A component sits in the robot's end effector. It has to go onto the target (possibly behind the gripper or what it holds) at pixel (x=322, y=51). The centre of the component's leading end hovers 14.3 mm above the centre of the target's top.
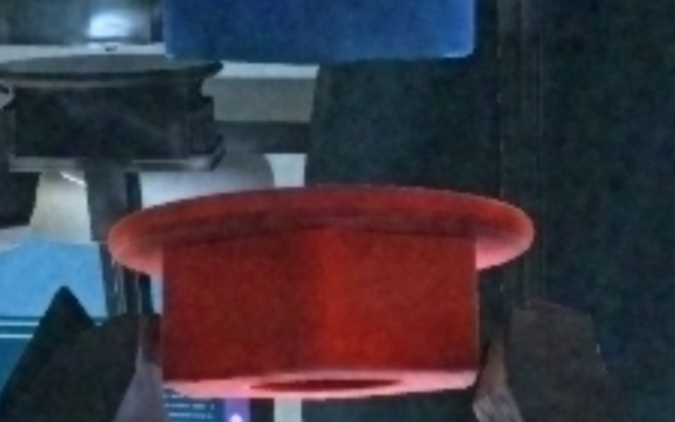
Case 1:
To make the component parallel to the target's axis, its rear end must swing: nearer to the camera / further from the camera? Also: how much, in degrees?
21° further

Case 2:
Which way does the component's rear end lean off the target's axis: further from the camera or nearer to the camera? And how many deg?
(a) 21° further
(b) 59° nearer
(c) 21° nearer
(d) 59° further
c

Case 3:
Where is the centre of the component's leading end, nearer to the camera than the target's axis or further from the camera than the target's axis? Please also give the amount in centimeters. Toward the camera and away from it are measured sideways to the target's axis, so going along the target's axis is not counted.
Unclear from this view: somewhere between 1.00 cm nearer and 0.30 cm further. A closer look or another angle would help.

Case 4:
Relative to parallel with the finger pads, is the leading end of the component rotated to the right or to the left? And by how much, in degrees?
0°

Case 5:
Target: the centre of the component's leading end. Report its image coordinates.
(323, 226)

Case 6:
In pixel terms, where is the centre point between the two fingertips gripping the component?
(322, 291)

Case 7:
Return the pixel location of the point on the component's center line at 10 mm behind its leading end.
(325, 348)

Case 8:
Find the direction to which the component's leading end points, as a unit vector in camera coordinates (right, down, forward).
[-0.04, -0.96, 0.26]

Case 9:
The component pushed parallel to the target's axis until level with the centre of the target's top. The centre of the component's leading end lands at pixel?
(320, 53)

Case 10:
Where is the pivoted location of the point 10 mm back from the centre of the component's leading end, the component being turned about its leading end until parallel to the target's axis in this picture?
(326, 344)
